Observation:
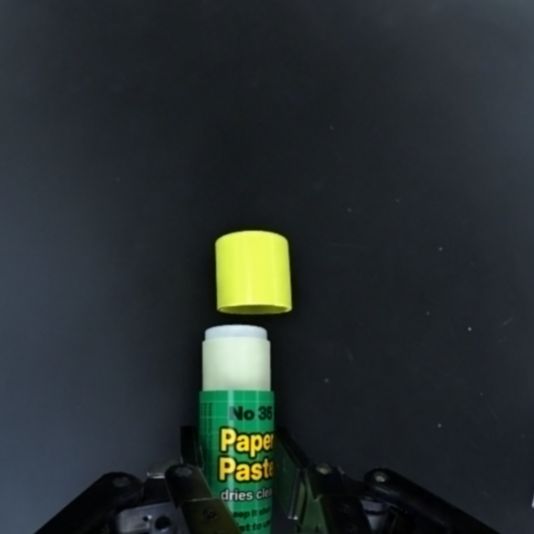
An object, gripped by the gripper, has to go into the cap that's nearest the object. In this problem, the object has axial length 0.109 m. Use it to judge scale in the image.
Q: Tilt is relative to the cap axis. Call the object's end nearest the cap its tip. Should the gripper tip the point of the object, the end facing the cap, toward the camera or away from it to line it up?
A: Toward the camera
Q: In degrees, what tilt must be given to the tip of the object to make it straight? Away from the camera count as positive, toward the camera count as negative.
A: -5°
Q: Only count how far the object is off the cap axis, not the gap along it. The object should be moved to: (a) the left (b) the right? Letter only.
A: b
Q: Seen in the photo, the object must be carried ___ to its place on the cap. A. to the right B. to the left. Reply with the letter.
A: A
